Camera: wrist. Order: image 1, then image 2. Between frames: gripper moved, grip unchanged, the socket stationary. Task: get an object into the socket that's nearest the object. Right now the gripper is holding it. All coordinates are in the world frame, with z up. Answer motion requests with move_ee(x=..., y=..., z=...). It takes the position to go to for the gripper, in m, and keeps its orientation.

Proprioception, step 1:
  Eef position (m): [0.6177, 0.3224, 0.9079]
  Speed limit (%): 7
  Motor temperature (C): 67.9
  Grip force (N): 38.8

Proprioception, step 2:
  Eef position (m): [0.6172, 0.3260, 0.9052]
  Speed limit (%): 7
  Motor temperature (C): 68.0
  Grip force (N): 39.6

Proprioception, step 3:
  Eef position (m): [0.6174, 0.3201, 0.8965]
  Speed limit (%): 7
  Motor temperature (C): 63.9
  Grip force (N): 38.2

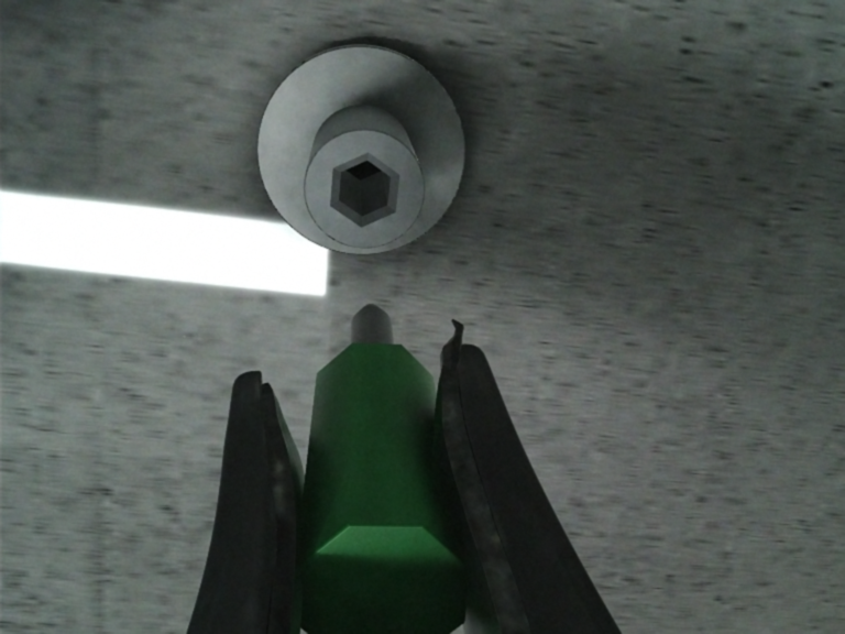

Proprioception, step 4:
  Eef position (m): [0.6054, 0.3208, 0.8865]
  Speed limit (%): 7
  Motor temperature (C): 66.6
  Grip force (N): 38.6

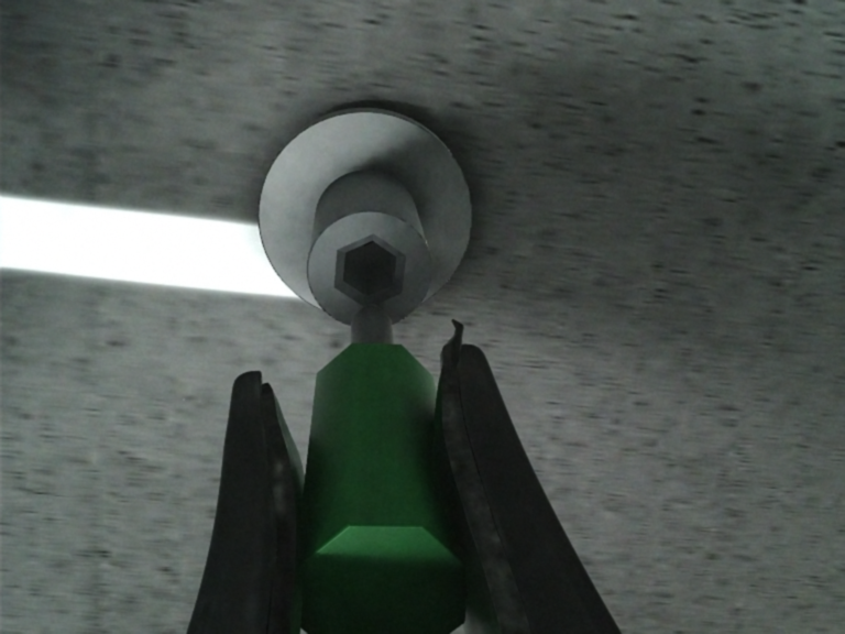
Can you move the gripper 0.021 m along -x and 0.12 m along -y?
move_ee(x=0.5844, y=0.2008, z=0.8865)
